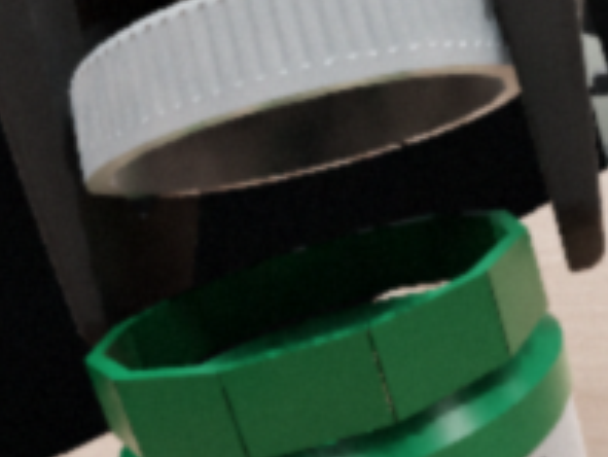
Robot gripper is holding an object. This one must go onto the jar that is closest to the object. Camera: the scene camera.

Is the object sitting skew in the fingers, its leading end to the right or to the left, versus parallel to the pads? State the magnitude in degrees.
0°

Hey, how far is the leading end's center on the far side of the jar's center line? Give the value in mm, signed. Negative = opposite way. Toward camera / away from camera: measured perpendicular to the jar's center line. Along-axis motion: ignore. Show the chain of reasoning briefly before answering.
Leading end at (310, 141), jar at (303, 283)
Gap along the axis ≈ 9.7 mm
Pushed straight on, it lands at (342, 241)
Its miss has a component of 27.4 px further from the camera
Scale that way ≈ 2.13 px/mm
Offset = 27.4 / 2.13 = 12.9 mm
Answer: 12.9

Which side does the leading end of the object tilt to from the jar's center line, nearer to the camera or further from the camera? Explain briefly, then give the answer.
If it were straight, the object would be seen about 87° from end-on
It's seen about 99° from end-on
Its upper end leans 99 - 87 = 12° further from the camera, so its leading end points nearer to the camera
Answer: nearer

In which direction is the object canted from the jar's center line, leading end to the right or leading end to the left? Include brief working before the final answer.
Leading end at (310, 141)
10 mm back along its center line: (284, 38)
If it were straight, that would be at (276, 36)
The difference has a component of 7.8 px to the right
At about 10.88 px/mm, that's 7.8 / 10.88 = 0.7 mm
Its upper end leans asin(0.7 / 10) = 4° that way, so its leading end points to the left
Answer: left

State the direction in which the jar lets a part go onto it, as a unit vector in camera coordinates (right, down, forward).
[0.31, 0.95, 0.03]
